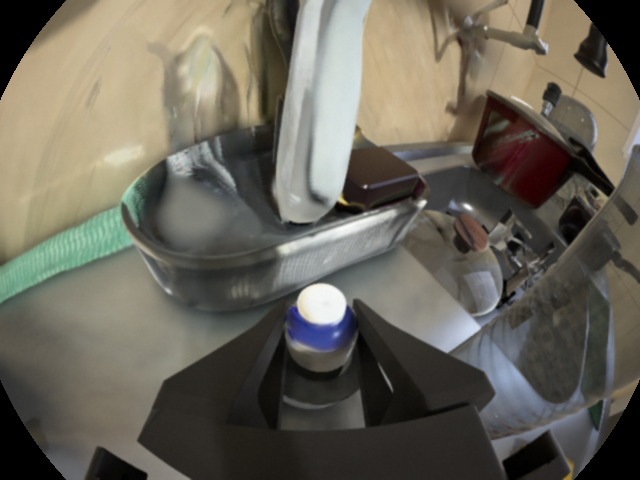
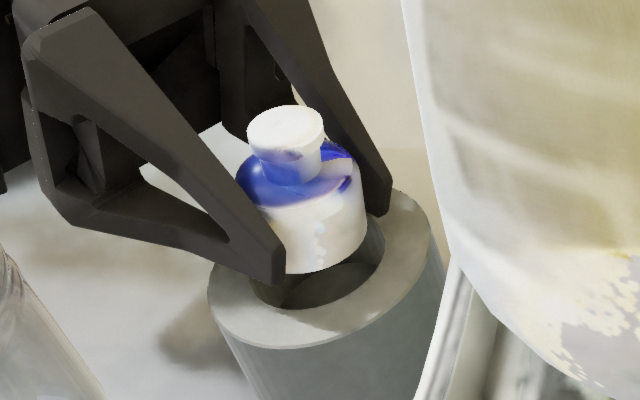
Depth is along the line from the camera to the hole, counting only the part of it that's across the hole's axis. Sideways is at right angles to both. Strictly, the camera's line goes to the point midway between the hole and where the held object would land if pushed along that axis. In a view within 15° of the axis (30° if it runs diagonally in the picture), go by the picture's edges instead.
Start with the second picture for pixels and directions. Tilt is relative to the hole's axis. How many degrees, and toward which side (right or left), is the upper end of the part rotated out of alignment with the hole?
9° to the right
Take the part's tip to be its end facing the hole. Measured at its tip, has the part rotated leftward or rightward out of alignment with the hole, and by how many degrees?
Leftward, 9°
